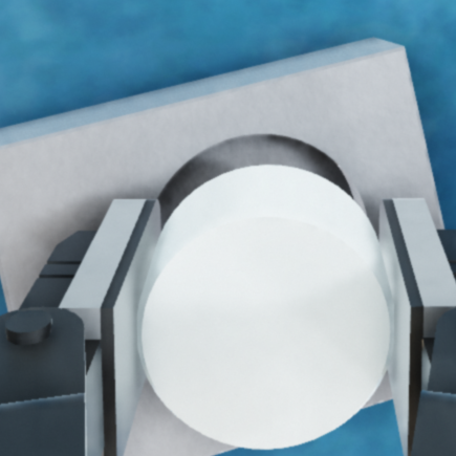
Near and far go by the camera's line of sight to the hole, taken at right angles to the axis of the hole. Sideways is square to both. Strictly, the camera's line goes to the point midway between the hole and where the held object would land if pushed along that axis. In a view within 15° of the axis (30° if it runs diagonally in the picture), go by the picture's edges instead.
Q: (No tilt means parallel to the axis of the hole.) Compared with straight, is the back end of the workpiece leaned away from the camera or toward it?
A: Away from the camera
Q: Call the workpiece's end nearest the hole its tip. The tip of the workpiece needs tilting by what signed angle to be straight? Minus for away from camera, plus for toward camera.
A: -6°
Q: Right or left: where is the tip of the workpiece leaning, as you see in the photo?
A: right
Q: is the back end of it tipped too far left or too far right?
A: left
